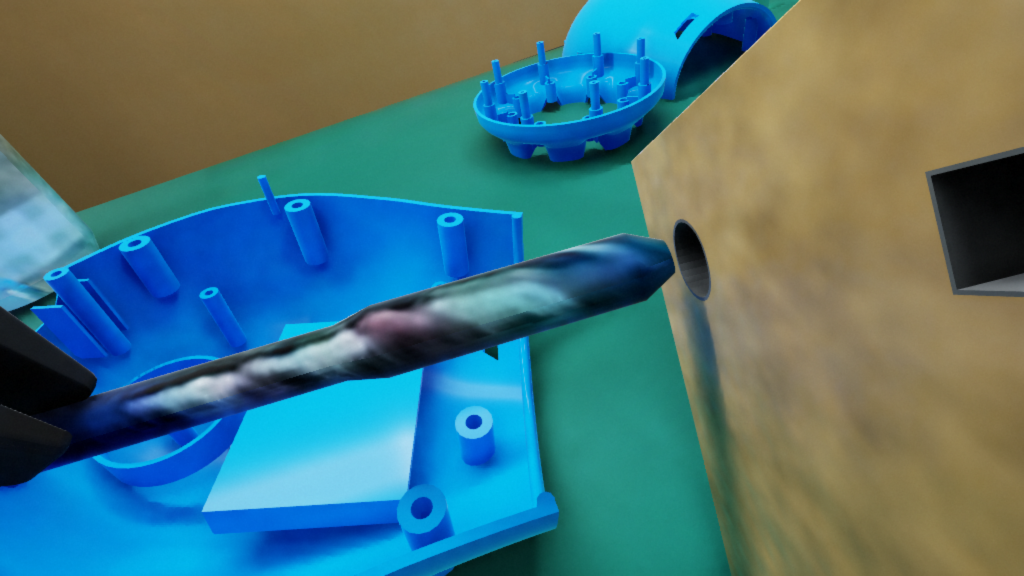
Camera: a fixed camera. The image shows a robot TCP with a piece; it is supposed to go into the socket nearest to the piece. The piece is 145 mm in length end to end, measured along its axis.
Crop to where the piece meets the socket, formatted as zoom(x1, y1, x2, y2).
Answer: zoom(430, 120, 730, 420)
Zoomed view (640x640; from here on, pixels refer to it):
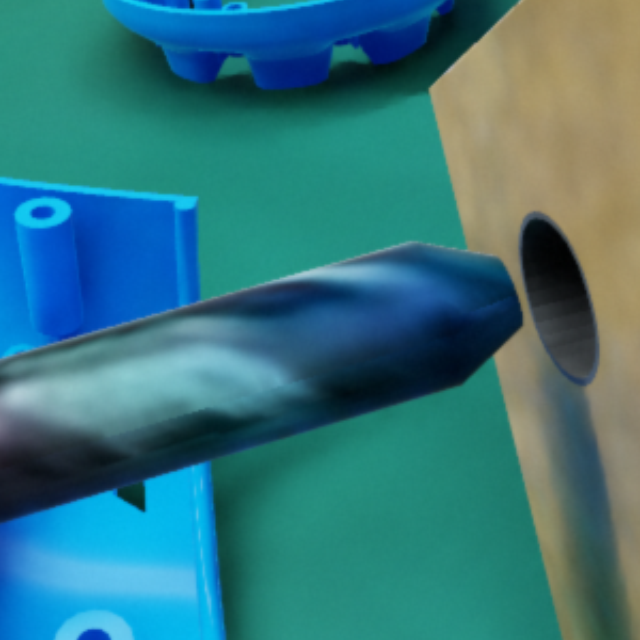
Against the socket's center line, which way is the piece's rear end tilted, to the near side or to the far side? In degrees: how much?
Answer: far side, 3 deg
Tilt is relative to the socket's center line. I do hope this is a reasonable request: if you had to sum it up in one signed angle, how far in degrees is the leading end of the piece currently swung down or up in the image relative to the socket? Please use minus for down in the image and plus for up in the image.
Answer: +2°
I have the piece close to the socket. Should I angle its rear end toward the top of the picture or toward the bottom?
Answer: Top
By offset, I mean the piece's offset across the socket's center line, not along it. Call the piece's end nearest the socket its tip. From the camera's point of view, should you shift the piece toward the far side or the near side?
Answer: The near side
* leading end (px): (509, 291)
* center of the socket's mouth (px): (556, 298)
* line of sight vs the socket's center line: 69 deg
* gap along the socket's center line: 3.2 mm
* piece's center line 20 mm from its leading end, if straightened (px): (260, 353)
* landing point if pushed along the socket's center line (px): (548, 281)
